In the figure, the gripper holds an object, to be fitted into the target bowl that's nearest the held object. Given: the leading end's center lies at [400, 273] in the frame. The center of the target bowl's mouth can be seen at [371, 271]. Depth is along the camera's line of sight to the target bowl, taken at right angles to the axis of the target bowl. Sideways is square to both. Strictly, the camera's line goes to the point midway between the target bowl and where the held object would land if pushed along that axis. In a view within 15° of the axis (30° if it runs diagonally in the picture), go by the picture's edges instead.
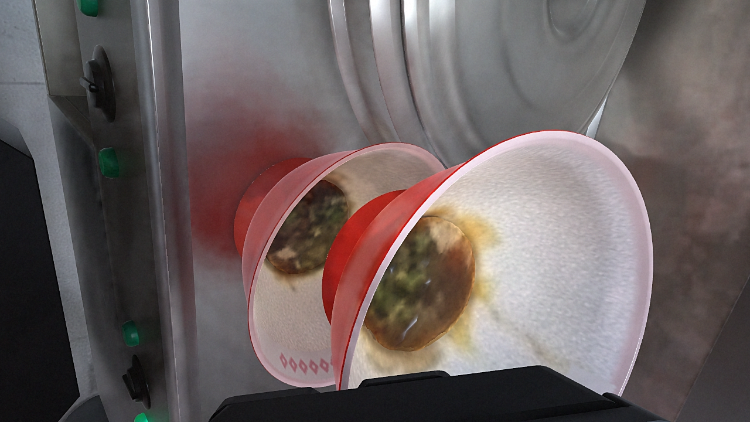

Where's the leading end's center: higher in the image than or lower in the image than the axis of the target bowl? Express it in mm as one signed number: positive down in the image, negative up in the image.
-9.2

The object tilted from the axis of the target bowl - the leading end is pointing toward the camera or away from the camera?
away

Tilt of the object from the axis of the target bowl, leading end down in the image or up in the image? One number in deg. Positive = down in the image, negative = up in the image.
+2

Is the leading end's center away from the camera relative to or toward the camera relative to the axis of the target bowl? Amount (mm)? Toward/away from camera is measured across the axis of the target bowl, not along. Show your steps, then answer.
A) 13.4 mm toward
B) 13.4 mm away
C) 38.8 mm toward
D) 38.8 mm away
Leading end at [400, 273], target bowl at [371, 271]
Gap along the axis ≈ 29.7 mm
Pushed straight in, it lands at [368, 253]
Its miss has a component of 12.6 px toward the camera
Scale that way ≈ 0.94 px/mm
Offset = 12.6 / 0.94 = 13.4 mm
So: A

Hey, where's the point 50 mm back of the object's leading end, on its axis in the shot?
[454, 304]

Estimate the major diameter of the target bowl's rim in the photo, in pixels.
261 px

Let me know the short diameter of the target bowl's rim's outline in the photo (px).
164 px

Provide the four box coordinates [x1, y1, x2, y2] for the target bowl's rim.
[254, 147, 454, 384]

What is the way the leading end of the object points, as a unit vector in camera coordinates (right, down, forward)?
[-0.50, -0.19, 0.84]

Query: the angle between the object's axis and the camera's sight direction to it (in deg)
39°

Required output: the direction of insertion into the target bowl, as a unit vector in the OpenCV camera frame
[-0.66, -0.35, 0.67]

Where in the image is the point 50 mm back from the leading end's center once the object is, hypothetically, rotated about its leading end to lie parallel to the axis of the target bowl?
[465, 316]
